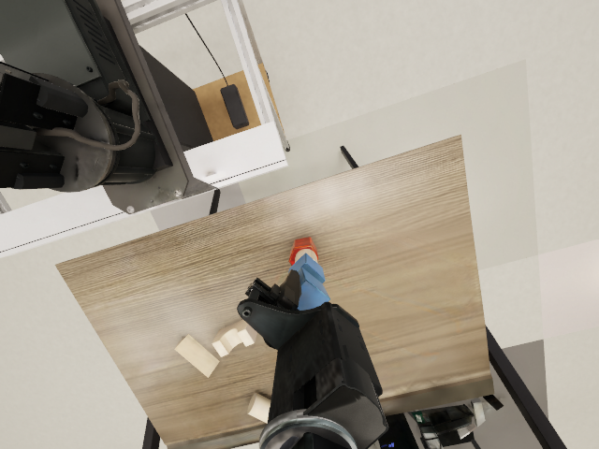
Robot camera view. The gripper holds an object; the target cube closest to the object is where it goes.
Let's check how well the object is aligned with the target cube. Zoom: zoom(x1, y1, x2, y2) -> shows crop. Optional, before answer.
zoom(240, 250, 340, 350)
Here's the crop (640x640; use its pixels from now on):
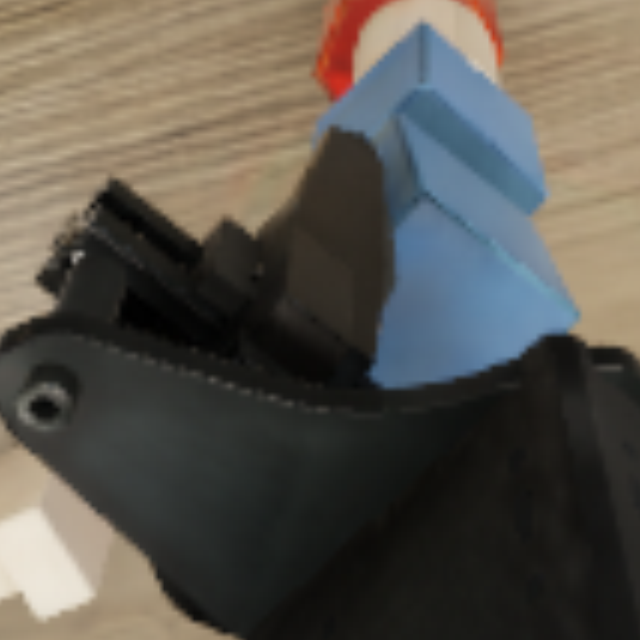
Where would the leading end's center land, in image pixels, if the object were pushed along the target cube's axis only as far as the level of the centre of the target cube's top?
(402, 216)
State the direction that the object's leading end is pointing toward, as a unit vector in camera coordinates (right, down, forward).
[-0.12, -0.16, 0.98]
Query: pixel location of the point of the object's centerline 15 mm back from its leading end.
(416, 284)
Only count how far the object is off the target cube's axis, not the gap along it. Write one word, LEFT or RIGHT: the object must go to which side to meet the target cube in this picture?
RIGHT
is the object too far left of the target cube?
yes
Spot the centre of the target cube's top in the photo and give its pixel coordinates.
(425, 201)
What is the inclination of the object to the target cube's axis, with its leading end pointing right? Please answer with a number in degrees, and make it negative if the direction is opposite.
-8
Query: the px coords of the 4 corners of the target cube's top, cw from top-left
(297, 204), (425, 81), (553, 197), (425, 316)
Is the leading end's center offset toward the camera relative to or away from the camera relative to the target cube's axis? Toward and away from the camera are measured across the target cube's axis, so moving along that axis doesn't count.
Away
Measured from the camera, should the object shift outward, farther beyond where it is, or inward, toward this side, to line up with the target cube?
Inward
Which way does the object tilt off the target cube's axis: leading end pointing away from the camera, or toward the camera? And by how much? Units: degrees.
3° away
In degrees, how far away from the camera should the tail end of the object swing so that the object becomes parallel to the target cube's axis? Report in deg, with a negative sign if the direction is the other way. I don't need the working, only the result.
+3
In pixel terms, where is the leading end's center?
(402, 235)
